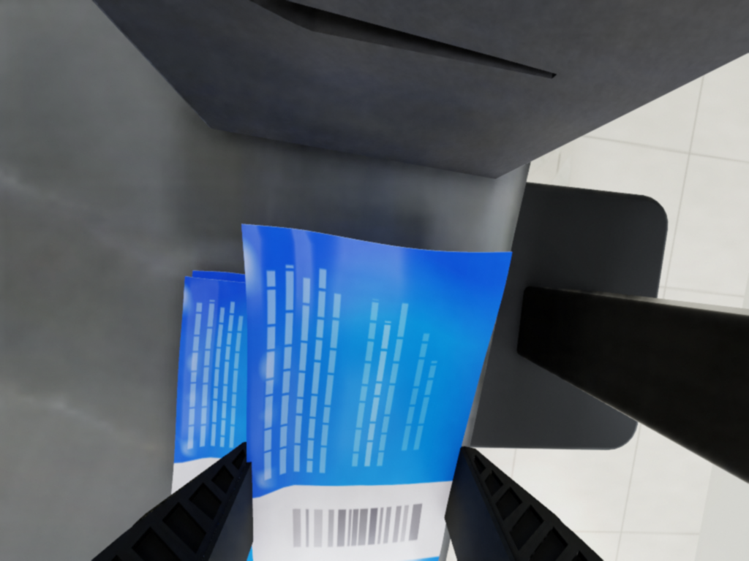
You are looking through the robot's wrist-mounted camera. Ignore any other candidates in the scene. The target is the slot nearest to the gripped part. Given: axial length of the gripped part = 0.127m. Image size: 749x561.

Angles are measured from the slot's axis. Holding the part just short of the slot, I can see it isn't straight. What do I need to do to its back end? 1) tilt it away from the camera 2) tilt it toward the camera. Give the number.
2
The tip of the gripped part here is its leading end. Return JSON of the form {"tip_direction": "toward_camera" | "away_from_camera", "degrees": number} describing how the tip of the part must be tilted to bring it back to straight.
{"tip_direction": "away_from_camera", "degrees": 11}
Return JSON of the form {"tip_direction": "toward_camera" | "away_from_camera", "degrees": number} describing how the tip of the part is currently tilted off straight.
{"tip_direction": "toward_camera", "degrees": 11}
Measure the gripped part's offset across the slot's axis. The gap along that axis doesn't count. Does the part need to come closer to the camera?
Yes.
